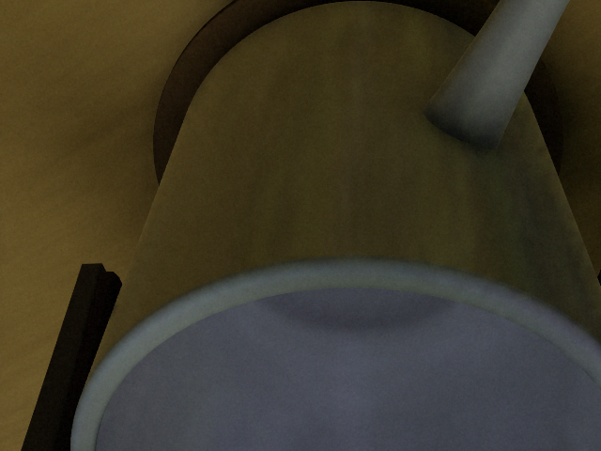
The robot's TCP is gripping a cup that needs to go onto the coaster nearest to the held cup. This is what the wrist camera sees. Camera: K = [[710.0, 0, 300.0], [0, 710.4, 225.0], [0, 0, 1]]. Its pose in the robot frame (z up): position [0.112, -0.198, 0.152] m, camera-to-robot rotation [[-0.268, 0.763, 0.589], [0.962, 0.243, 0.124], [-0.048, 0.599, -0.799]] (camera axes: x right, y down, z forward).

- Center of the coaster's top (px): [354, 171]
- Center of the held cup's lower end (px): [355, 180]
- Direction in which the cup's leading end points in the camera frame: [0.07, -0.51, 0.85]
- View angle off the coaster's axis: 33 degrees
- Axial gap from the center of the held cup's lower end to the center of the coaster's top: 5.5 mm
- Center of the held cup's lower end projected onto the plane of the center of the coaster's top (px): [355, 168]
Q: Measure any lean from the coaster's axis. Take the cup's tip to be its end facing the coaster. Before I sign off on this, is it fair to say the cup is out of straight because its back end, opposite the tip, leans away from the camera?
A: No
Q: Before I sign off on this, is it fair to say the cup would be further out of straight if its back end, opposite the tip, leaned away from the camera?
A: No
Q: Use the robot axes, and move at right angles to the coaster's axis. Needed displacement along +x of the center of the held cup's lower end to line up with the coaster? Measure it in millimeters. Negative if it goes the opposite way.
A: 0.9
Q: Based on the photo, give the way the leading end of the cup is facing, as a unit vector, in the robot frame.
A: [0.09, 0.05, -0.99]
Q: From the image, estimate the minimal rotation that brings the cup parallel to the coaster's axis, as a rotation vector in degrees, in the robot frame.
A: [-3, 5, 0]
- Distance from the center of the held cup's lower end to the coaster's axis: 0.9 mm
